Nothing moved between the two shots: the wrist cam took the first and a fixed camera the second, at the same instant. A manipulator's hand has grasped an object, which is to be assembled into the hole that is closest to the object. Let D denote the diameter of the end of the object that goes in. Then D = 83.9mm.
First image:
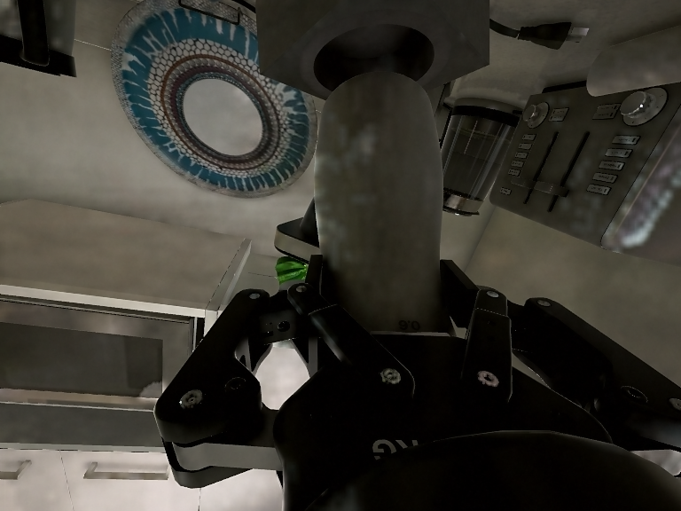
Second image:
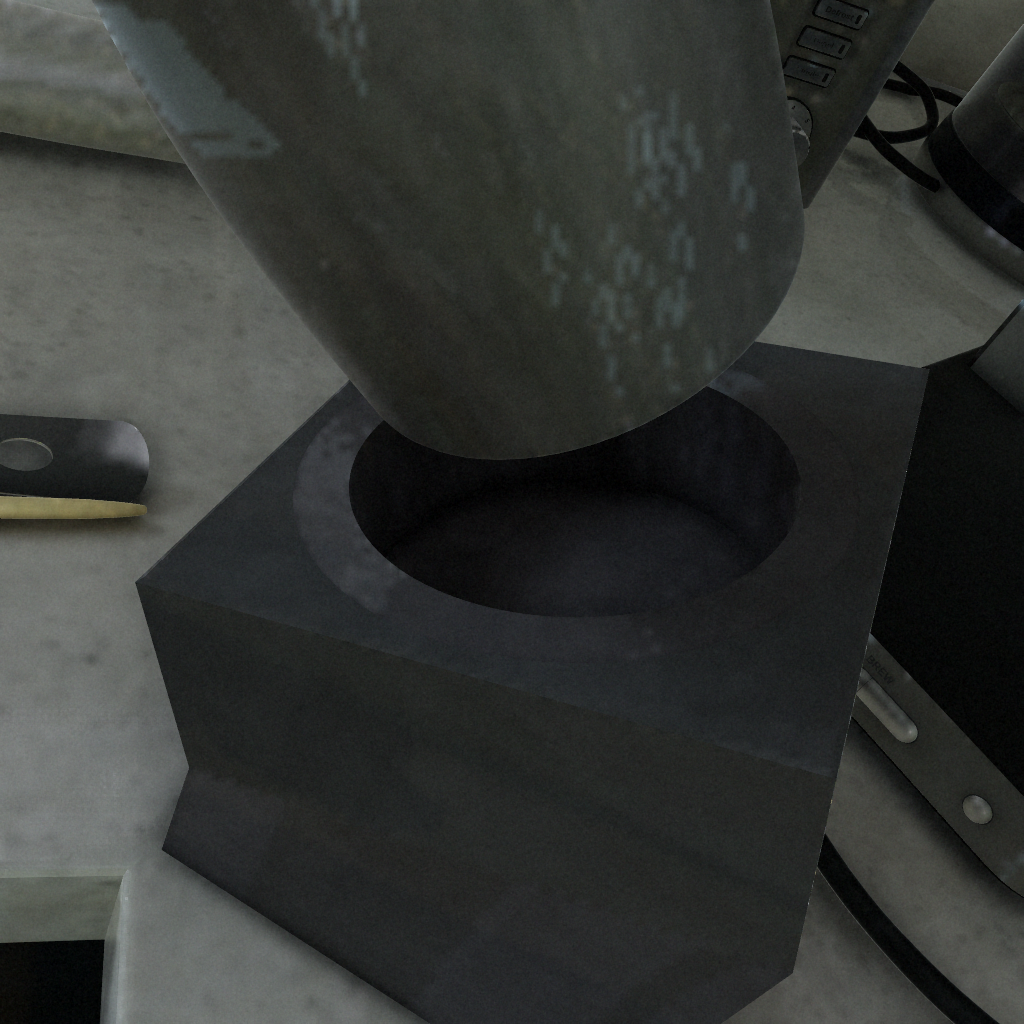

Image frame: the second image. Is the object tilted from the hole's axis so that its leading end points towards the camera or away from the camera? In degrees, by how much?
14° away

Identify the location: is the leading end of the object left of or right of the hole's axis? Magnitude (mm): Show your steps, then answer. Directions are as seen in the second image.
Leading end at (574, 292), hole at (572, 468)
Gap along the axis ≈ 36.4 mm
Pushed straight in, it lands at (572, 466)
Its miss has a component of 0.2 px right
Scale that way ≈ 5.2 px/mm
Offset = 0.2 / 5.2 = 0.0 mm
Answer: 0.0 mm

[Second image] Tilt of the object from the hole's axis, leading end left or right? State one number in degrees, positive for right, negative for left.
20
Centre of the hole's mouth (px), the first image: (372, 68)
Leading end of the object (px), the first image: (374, 120)
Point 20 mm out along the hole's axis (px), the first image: (373, 97)
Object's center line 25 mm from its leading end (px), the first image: (375, 147)
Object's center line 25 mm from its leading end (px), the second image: (521, 174)
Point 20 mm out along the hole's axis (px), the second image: (573, 377)
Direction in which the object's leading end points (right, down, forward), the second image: [0.38, 0.61, 0.70]
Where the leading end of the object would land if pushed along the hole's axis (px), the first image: (373, 68)
